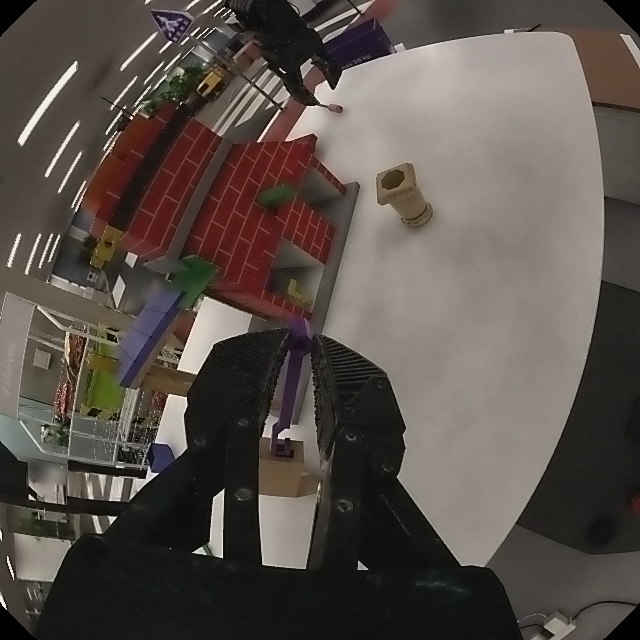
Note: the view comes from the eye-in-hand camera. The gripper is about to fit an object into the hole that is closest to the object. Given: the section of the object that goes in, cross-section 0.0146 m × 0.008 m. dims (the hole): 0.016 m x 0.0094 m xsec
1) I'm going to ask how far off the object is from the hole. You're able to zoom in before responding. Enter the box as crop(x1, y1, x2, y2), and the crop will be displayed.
crop(220, 390, 330, 500)
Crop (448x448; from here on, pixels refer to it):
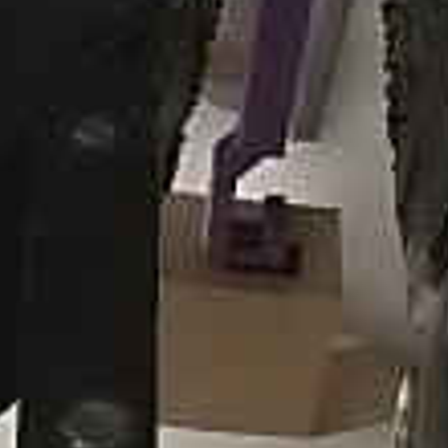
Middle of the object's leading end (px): [241, 248]
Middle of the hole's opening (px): [264, 257]
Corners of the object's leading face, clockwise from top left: [202, 230], [278, 234], [281, 266], [203, 262]
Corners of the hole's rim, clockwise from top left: [226, 236], [303, 244], [303, 278], [223, 270]
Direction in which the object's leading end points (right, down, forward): [-0.19, 0.89, 0.41]
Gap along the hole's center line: 14.0 mm
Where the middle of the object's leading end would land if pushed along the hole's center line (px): [235, 292]
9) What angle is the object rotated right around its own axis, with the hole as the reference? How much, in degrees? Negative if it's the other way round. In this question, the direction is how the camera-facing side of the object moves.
4
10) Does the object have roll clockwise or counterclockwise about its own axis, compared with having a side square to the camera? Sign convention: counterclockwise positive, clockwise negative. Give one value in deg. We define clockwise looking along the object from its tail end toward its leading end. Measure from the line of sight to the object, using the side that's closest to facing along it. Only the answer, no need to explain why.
9
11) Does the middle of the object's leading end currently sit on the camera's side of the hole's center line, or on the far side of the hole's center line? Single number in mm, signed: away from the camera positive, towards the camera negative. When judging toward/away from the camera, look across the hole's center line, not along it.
-10.5
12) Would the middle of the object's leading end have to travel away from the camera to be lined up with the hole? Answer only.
Yes
